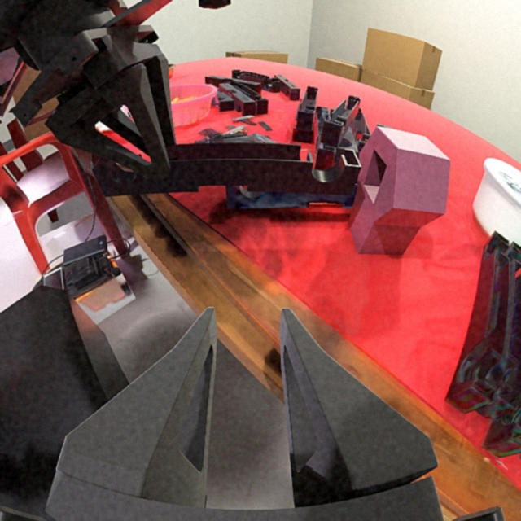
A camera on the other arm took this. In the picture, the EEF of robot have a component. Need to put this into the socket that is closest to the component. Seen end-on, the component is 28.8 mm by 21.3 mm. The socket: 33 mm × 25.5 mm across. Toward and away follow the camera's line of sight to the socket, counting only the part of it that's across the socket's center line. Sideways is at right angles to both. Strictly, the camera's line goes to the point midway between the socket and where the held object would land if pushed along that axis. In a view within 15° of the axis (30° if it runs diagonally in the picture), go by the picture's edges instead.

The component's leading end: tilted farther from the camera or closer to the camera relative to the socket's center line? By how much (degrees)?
farther, 1.1°
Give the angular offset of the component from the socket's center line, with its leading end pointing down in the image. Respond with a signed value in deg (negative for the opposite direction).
-0.1
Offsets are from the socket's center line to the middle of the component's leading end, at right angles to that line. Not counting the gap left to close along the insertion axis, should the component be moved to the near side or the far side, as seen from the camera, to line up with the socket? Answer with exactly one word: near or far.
near
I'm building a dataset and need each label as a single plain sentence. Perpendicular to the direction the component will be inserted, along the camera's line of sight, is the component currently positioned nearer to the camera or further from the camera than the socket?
It is positioned further from the camera.
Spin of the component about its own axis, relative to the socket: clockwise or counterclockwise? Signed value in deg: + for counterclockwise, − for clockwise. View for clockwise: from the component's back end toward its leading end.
-9.1
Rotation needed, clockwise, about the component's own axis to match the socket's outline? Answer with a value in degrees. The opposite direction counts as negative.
-9.1
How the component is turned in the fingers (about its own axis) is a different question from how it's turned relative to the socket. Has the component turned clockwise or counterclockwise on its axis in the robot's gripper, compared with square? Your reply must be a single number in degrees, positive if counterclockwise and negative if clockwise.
-9.1
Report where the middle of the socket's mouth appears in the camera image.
(374, 176)
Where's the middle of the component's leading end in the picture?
(352, 172)
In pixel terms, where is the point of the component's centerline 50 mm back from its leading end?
(287, 168)
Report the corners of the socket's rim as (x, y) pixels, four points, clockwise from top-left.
(374, 148), (386, 165), (373, 203), (363, 184)
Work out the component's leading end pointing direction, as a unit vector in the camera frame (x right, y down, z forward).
[1.00, 0.01, 0.05]
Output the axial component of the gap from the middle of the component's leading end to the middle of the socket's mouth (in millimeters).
14 mm
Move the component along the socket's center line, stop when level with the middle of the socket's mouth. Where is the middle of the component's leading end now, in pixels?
(369, 174)
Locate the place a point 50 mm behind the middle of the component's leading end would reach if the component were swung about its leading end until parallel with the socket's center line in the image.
(287, 168)
